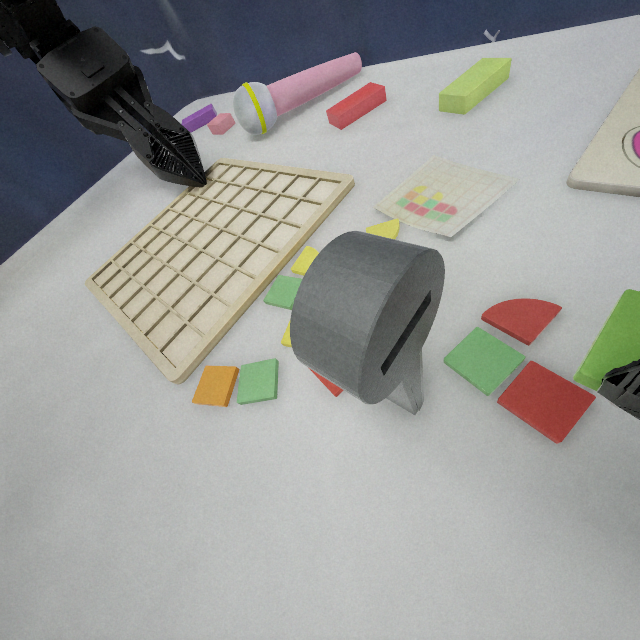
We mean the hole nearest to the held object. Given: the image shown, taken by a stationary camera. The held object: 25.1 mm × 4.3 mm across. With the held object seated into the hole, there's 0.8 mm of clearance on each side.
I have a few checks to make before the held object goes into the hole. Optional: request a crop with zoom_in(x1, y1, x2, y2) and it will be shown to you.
zoom_in(260, 80, 640, 460)
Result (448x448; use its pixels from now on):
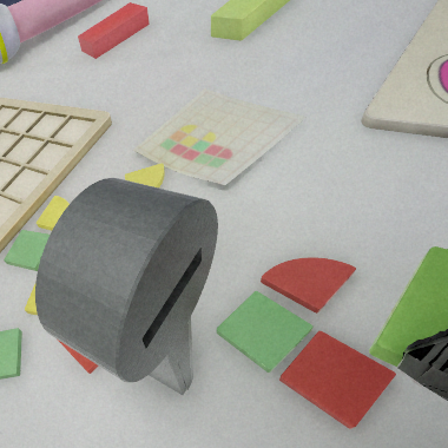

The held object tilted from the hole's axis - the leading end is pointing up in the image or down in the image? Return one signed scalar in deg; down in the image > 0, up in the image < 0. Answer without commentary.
-4

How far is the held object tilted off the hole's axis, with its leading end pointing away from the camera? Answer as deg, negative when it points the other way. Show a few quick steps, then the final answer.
If it were straight, the held object would be seen about 98° from end-on
It's seen about 94° from end-on
Its tail end leans 98 - 94 = 4° toward the camera, so its leading end points away from the camera
So: 4

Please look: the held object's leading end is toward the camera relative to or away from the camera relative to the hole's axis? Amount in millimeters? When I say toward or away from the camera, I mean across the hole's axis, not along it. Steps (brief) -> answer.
Leading end at (400,297), hole at (174,297)
Gap along the axis ≈ 36.1 mm
Pushed straight in, it lands at (209,239)
Its miss has a component of 9.8 px away from the camera
Scale that way ≈ 1.25 px/mm
Offset = 9.8 / 1.25 = 7.8 mm
So: Away, 7.8 mm

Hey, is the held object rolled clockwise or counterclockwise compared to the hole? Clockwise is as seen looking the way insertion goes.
Clockwise

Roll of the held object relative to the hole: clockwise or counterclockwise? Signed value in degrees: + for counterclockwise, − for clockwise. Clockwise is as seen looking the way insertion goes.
-3
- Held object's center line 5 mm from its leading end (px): (436,310)
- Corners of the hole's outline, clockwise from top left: (201,246), (201,261), (146,349), (141,339)
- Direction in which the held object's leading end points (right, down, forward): [-0.68, -0.43, 0.59]
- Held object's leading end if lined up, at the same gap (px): (366,379)
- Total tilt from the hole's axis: 6°
